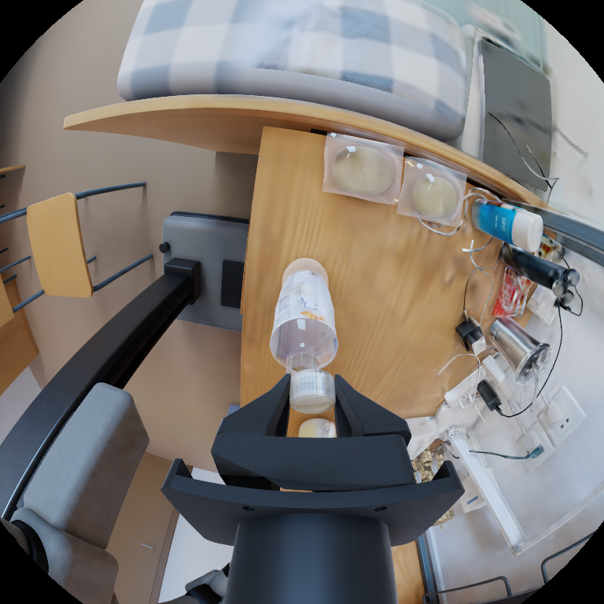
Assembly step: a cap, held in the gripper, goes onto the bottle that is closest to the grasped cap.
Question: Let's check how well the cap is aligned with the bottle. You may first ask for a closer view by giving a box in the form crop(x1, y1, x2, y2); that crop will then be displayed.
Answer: crop(260, 300, 380, 420)
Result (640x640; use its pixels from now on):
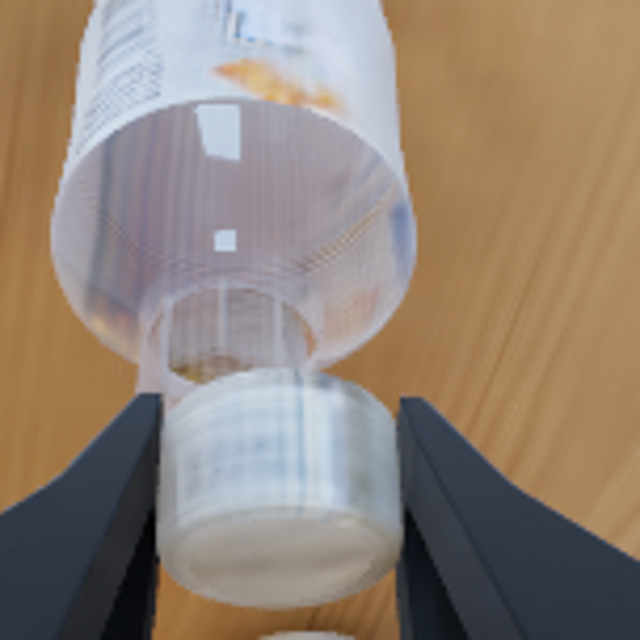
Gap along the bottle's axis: 16 mm
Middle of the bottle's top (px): (221, 410)
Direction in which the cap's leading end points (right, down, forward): [0.00, -0.63, 0.77]
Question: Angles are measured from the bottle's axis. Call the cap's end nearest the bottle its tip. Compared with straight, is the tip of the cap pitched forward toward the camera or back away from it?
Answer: The tip is pitched forward toward the camera.
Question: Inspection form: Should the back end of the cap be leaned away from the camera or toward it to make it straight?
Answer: The back end should be leaned 12° toward the camera.
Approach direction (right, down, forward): [0.02, -0.46, 0.89]
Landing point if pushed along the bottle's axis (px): (275, 342)
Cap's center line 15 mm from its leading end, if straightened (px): (278, 515)
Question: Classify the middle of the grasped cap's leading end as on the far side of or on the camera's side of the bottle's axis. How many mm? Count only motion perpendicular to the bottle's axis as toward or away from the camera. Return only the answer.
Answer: Camera's side, 13 mm
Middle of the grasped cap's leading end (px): (277, 427)
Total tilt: 12°
